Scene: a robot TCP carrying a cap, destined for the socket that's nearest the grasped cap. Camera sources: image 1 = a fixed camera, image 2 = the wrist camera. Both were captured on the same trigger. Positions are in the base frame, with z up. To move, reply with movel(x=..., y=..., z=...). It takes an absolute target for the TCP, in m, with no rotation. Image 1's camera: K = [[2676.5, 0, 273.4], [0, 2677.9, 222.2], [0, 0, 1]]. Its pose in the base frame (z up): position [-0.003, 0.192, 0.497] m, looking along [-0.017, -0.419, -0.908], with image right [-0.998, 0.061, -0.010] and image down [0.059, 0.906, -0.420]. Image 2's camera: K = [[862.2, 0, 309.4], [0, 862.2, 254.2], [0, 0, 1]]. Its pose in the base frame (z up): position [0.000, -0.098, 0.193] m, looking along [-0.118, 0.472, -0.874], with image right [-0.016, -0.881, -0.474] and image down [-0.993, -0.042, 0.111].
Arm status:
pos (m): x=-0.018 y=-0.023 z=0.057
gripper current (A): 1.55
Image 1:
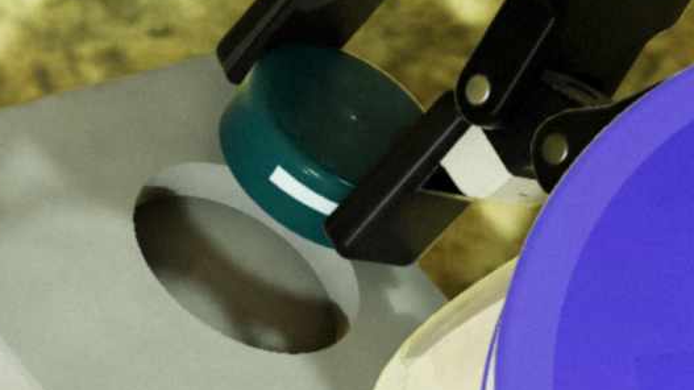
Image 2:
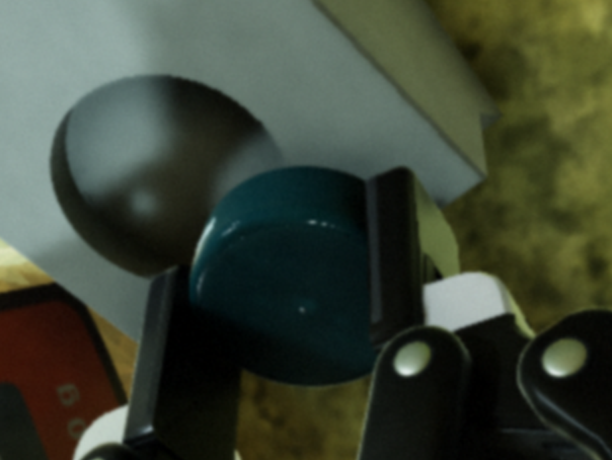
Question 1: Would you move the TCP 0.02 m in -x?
movel(x=-0.038, y=-0.023, z=0.057)
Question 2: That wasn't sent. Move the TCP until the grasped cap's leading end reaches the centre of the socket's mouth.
movel(x=-0.005, y=-0.001, z=0.070)
